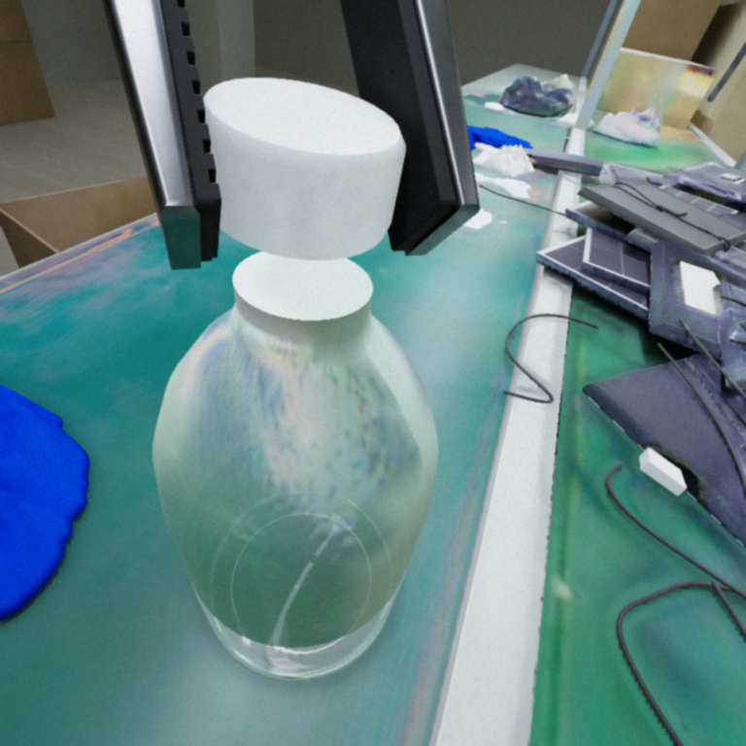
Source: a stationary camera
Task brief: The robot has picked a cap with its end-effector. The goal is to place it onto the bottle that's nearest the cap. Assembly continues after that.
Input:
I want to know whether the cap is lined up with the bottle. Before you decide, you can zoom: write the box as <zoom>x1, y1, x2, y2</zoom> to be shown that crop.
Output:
<zoom>120, 40, 450, 370</zoom>
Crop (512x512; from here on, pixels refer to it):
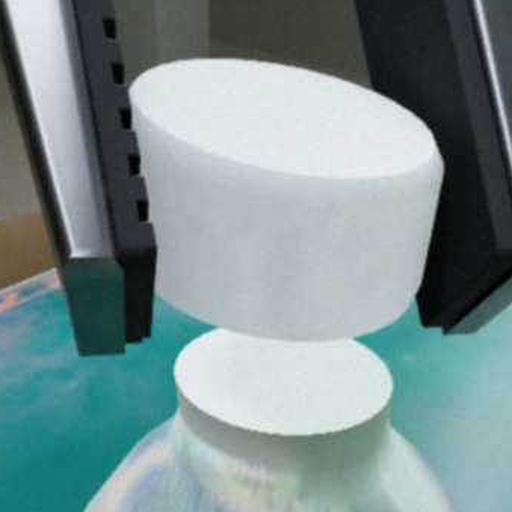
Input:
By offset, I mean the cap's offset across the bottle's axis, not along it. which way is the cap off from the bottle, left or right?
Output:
left
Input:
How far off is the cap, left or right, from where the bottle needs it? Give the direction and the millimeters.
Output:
1 mm left
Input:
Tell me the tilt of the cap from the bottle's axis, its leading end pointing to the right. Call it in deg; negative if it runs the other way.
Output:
-2
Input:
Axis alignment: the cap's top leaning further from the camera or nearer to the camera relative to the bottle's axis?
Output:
Nearer
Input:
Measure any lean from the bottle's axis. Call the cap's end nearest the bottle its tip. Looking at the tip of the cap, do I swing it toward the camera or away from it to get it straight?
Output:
Toward
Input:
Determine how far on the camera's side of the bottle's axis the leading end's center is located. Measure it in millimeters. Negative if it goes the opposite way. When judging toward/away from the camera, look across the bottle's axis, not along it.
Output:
-2
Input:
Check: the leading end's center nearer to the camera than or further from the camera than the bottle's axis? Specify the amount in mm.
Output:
2 mm further
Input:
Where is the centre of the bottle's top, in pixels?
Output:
(286, 371)
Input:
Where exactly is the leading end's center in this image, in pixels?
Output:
(280, 260)
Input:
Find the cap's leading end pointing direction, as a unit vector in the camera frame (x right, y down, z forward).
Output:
[-0.19, 0.65, 0.73]
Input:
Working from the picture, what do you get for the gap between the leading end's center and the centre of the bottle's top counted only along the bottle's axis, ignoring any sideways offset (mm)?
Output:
15
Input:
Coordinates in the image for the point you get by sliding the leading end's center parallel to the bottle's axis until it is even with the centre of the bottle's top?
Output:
(276, 364)
